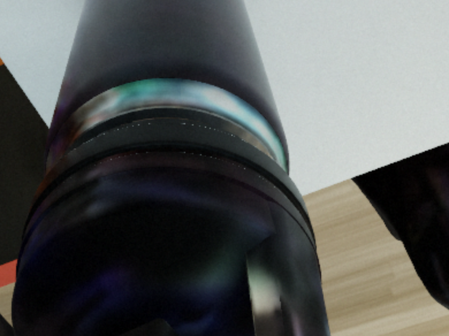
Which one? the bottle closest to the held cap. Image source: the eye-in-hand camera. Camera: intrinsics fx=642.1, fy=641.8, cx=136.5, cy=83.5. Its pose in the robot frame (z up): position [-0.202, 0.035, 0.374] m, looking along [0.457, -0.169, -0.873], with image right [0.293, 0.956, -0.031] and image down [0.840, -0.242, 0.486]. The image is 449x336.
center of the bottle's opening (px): (166, 209)
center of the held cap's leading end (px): (167, 223)
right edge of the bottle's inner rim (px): (276, 208)
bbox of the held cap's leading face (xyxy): [46, 119, 291, 310]
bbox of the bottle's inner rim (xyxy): [58, 117, 275, 287]
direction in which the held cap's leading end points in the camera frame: [0.05, -0.47, 0.88]
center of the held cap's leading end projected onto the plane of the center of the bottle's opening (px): (166, 177)
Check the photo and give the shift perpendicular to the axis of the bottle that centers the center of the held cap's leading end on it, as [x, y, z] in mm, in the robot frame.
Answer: [12.4, -3.7, 0.0]
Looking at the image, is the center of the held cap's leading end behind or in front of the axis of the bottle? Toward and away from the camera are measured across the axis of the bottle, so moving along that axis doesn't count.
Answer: in front
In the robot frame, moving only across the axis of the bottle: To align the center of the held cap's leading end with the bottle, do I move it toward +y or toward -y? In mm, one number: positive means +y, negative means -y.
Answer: -4
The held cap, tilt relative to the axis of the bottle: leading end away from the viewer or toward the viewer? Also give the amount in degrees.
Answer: away, 1°
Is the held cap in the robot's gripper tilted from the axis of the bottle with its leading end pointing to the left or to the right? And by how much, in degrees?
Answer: right, 1°
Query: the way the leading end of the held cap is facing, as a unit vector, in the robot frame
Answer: [0.03, 0.01, -1.00]
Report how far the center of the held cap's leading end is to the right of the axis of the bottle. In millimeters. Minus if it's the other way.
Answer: 0
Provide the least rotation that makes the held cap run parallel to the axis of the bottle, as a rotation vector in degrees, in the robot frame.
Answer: [-1, 2, 0]
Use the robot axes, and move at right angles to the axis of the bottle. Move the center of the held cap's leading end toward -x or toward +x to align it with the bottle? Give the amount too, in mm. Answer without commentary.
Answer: +x, 12 mm
